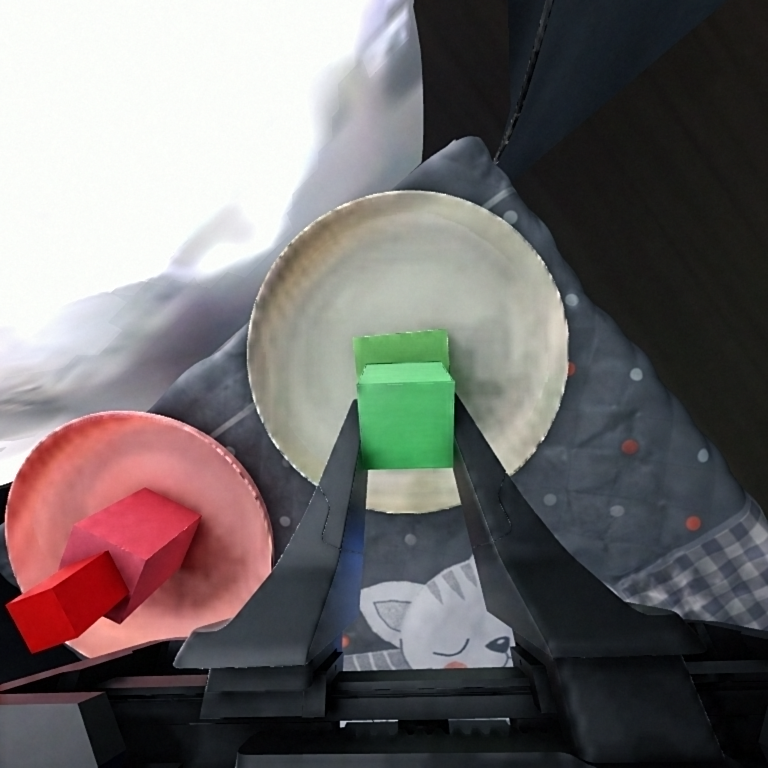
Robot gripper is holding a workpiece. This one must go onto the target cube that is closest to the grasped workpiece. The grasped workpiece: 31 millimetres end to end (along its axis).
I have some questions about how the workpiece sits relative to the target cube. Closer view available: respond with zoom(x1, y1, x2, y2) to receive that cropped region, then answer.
zoom(310, 270, 520, 480)
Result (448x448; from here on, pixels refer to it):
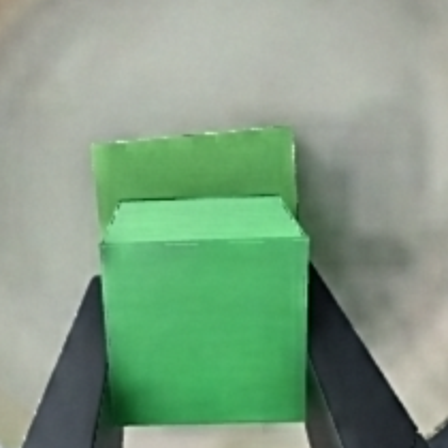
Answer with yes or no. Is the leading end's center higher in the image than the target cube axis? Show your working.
Leading end at (200, 271), target cube at (199, 234)
Gap along the axis ≈ 31.9 mm
Pushed straight on, it lands at (200, 252)
Its miss has a component of 17.2 px toward the bottom of the picture
Scale that way ≈ 4.0 px/mm
Offset = 17.2 / 4.0 = 4.3 mm
Answer: No
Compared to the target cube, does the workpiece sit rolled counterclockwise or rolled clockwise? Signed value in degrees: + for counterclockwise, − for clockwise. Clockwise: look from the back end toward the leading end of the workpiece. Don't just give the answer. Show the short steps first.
Across its leading end, its midline runs from (123, 274) to (278, 269)
Matched to the target cube, that would run from (123, 278) to (278, 265)
So it's rolled about 3° clockwise
Answer: -3
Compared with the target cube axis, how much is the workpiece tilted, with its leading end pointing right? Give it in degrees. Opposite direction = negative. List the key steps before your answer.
Leading end at (200, 271)
30 mm back along its center line: (206, 333)
If it were straight, that would be at (201, 301)
The difference has a component of 5.9 px right
At about 6.53 px/mm, that's 5.9 / 6.53 = 0.9 mm
Its back end leans asin(0.9 / 30) = 2° that way, so its leading end points left
Answer: -2
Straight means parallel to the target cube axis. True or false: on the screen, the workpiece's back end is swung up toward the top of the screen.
False
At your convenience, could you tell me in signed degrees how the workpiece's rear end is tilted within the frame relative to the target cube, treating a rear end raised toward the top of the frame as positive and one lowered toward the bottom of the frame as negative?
-10°
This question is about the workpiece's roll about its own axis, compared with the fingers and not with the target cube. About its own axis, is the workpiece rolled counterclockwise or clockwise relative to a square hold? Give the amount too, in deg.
3° clockwise
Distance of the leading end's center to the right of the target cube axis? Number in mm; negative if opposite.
0.4
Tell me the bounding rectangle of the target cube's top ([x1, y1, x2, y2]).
[90, 124, 306, 339]
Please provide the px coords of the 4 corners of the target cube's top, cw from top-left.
(90, 144), (292, 124), (306, 325), (110, 339)
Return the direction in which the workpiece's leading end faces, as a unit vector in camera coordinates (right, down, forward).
[0.03, -0.27, 0.96]
